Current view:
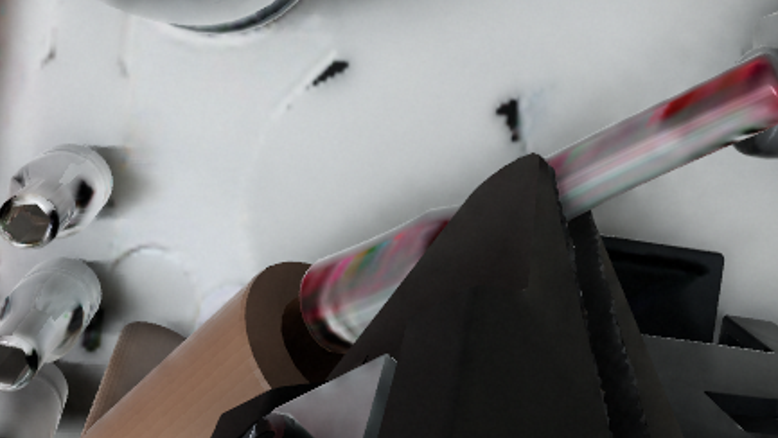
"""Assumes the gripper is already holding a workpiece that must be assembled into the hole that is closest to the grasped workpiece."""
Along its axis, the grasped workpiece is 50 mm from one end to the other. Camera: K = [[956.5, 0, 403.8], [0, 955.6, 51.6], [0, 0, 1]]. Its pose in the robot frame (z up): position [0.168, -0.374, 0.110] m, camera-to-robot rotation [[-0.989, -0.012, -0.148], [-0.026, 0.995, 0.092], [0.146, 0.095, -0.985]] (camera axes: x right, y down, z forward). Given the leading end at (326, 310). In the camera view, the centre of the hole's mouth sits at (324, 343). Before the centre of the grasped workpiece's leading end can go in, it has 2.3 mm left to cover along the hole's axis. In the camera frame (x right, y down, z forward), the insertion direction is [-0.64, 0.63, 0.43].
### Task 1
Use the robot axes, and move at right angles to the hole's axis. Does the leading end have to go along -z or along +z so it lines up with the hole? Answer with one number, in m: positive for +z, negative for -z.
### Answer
+0.001
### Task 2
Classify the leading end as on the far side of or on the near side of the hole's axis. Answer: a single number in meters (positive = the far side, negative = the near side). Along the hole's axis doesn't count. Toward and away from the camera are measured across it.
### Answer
+0.001
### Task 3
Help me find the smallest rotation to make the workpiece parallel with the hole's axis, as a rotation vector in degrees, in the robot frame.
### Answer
[7, 1, 10]
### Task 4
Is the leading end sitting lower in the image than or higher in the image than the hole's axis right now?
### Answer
Higher
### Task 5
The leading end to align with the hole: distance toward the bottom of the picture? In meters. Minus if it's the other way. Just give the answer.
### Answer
+0.002
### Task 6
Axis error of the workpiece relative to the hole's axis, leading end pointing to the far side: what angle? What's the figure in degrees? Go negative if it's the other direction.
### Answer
0
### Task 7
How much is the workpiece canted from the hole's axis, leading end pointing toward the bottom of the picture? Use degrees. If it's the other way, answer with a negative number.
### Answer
-12
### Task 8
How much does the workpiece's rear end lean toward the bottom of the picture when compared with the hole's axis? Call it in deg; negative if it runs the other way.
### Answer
+12
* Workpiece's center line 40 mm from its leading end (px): (677, 145)
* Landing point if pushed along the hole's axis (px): (312, 322)
